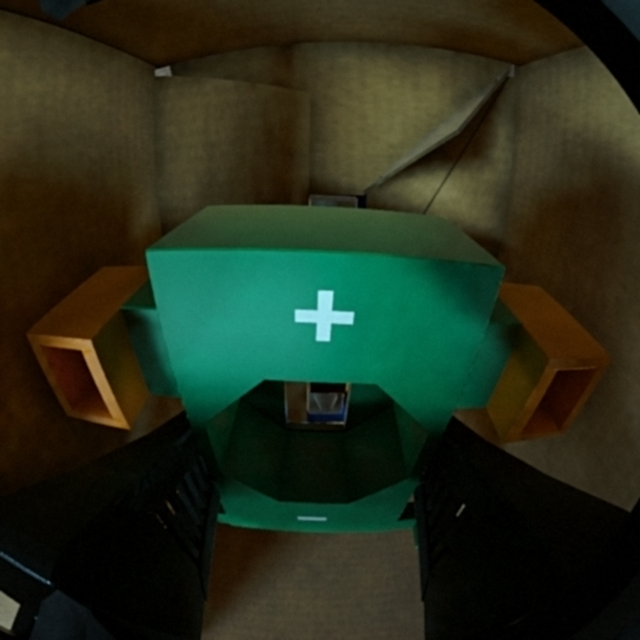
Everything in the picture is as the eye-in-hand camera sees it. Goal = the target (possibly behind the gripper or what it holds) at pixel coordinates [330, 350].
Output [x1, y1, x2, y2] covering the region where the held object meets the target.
[140, 120, 530, 510]
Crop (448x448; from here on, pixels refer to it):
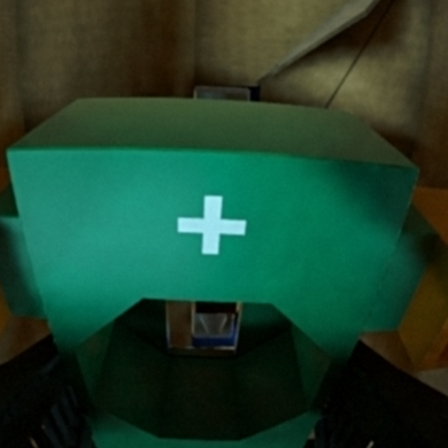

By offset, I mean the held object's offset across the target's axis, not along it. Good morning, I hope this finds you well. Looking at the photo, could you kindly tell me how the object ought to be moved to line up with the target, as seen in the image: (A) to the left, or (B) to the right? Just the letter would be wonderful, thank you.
B

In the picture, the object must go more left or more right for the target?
More right

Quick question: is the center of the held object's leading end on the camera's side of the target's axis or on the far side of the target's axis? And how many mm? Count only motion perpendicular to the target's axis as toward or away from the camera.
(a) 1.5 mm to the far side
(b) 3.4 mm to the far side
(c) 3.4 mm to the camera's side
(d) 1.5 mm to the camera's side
c

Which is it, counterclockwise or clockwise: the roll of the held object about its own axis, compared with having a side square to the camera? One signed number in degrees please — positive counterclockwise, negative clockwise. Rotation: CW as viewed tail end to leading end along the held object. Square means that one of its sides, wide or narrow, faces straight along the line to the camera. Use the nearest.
-1

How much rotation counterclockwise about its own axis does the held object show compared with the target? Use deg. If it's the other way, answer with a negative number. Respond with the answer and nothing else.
-1

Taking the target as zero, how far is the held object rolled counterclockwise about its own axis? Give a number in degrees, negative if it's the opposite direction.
-1

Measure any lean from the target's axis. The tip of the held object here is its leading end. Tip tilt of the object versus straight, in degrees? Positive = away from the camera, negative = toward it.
-4°

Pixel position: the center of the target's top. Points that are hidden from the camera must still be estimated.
(218,264)

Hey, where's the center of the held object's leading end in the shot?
(204,288)

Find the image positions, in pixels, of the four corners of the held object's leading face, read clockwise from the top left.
(77,98), (349,111), (278,392), (119,386)

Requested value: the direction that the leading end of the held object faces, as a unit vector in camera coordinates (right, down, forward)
[0.01, -0.53, 0.85]

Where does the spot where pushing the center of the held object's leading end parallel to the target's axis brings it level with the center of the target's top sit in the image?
(205,255)

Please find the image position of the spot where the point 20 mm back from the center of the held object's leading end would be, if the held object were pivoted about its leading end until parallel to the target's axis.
(203,340)
